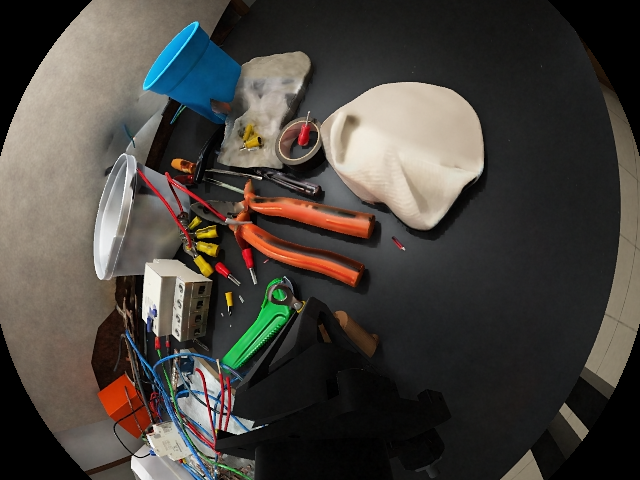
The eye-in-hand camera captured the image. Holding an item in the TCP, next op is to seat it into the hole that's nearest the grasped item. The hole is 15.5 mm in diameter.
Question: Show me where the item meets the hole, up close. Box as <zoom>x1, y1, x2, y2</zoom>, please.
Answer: <zoom>250, 260, 360, 370</zoom>
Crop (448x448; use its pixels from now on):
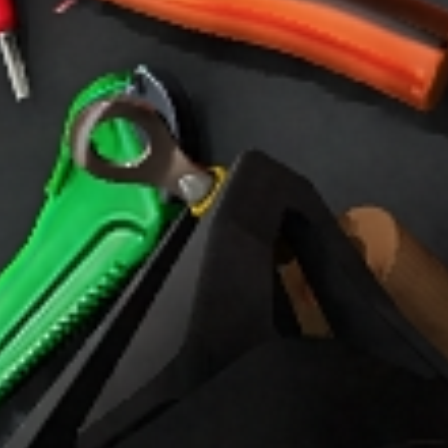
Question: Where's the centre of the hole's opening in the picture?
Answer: [332, 270]
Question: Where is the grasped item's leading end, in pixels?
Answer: [291, 236]
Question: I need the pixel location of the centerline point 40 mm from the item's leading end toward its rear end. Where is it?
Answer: [100, 129]
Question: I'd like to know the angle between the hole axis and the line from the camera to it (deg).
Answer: 58°
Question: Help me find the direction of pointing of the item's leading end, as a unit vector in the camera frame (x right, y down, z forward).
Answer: [0.76, 0.56, 0.32]
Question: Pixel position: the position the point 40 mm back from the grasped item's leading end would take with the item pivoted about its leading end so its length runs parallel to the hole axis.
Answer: [126, 92]
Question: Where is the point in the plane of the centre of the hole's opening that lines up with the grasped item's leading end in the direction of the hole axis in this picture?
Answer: [325, 265]
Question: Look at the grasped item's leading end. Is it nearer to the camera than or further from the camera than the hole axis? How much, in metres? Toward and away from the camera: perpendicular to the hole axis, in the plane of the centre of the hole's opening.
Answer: Further, 0.003 m
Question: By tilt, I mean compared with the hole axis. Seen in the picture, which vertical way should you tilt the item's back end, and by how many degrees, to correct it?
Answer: Up, 10°
